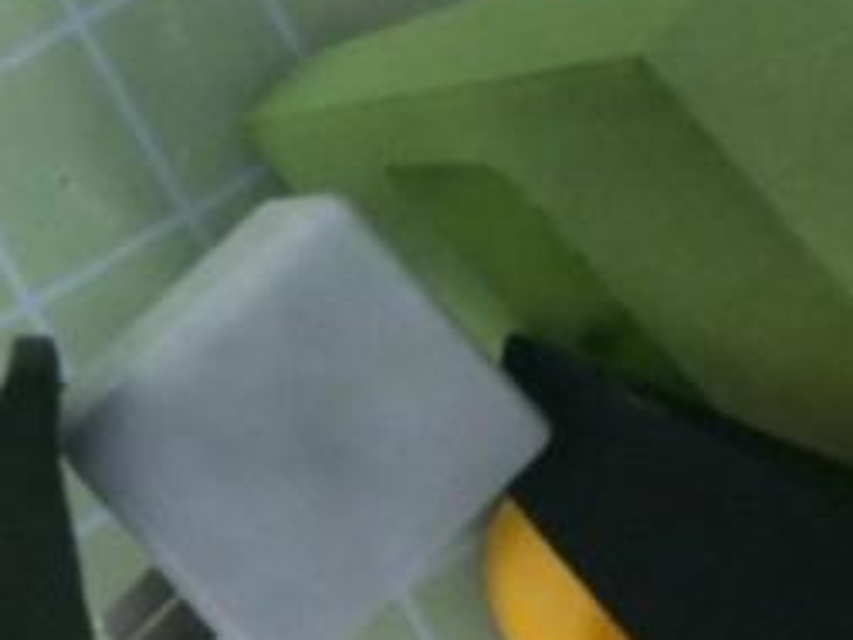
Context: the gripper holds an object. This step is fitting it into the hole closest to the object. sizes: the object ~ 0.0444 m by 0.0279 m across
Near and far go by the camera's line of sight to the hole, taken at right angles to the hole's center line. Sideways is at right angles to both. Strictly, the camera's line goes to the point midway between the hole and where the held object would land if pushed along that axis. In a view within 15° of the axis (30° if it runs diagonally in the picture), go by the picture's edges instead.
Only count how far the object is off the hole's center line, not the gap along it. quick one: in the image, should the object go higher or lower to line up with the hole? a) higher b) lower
b
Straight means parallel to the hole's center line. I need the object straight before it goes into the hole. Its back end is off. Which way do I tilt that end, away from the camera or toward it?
Away from the camera.
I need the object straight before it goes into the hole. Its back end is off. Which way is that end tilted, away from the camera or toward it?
Toward the camera.
